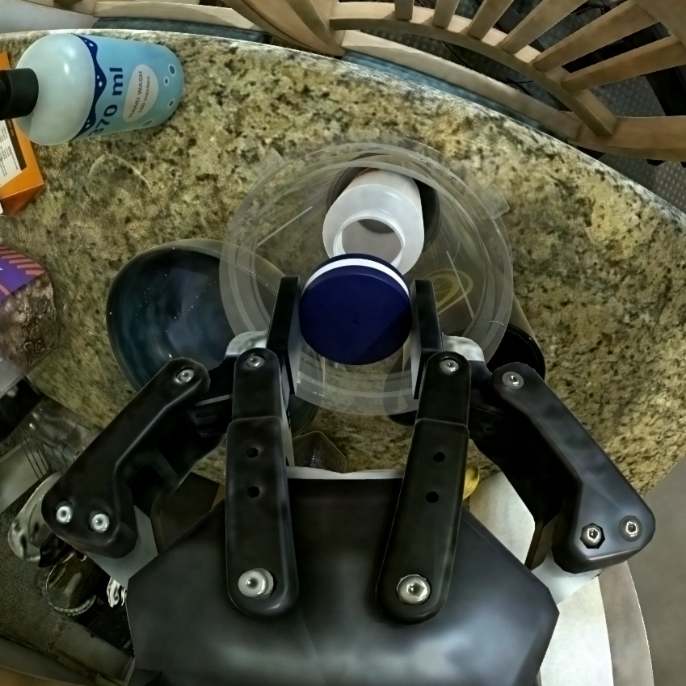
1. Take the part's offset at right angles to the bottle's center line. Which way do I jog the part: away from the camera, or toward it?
toward
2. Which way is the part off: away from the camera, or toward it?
away
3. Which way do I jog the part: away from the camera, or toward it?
toward
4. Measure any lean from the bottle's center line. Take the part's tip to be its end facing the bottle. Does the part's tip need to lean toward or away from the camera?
It needs to lean away from the camera.
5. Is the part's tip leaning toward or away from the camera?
It's leaning toward the camera.
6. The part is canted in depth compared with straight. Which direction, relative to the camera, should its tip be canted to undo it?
Away from the camera
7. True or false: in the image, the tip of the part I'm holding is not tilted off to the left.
False
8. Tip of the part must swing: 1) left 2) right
2
